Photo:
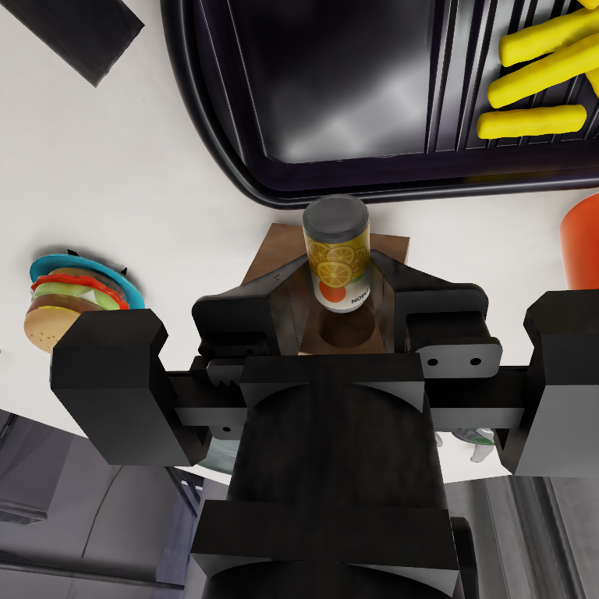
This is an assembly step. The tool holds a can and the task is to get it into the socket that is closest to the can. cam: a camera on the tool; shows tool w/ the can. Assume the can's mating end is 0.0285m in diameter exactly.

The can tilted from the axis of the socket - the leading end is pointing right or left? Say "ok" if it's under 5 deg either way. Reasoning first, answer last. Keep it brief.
Leading end at [342, 295]
50 mm back along its center line: [335, 219]
If it were straight, that would be at [336, 219]
The difference has a component of 1.6 px left
At about 2.39 px/mm, that's 1.6 / 2.39 = 0.7 mm
Its rear end leans asin(0.7 / 50) = 1° that way, so its leading end points right
So: ok

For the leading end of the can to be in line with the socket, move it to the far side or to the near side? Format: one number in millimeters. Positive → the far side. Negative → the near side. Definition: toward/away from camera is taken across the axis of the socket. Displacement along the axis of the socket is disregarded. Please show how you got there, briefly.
Leading end at [342, 295], socket at [345, 322]
Gap along the axis ≈ 29.6 mm
Pushed straight in, it lands at [345, 328]
Its miss has a component of 5.4 px to the near side
Scale that way ≈ 1.42 px/mm
Offset = 5.4 / 1.42 = 3.8 mm
So: +3.8

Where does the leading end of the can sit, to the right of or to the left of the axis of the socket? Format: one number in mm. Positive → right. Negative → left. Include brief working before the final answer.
Leading end at [342, 295], socket at [345, 322]
Gap along the axis ≈ 29.6 mm
Pushed straight in, it lands at [345, 328]
Its miss has a component of 0.6 px left
Scale that way ≈ 1.75 px/mm
Offset = 0.6 / 1.75 = 0.3 mm
So: -0.3

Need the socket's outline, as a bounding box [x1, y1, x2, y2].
[316, 300, 375, 348]

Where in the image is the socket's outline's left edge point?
[316, 325]

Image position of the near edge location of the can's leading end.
[344, 313]

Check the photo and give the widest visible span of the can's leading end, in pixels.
47

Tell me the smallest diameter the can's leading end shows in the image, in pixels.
35

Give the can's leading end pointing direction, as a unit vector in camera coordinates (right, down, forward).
[0.15, 0.63, 0.76]
